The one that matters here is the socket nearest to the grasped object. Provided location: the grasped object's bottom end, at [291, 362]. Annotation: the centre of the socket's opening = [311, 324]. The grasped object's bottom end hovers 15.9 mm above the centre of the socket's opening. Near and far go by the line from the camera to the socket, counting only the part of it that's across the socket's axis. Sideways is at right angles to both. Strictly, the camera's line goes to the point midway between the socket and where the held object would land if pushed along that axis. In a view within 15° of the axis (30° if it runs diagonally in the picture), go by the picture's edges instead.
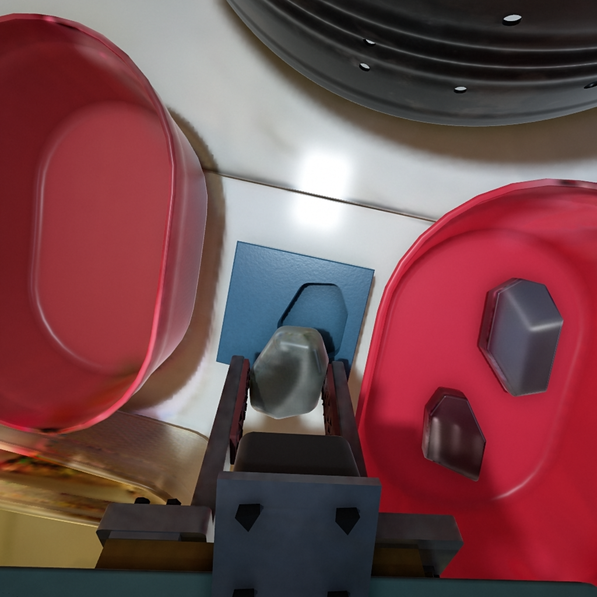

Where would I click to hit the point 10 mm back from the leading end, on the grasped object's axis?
[286, 373]
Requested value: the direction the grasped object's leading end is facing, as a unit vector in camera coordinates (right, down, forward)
[0.20, -0.33, 0.92]
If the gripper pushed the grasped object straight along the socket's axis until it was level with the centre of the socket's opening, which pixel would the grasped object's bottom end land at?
[296, 353]
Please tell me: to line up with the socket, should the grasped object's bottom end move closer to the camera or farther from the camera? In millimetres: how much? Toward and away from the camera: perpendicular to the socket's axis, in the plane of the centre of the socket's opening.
17.4 mm closer
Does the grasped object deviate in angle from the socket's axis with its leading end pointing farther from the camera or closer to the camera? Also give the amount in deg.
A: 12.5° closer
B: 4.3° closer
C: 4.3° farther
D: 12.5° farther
A
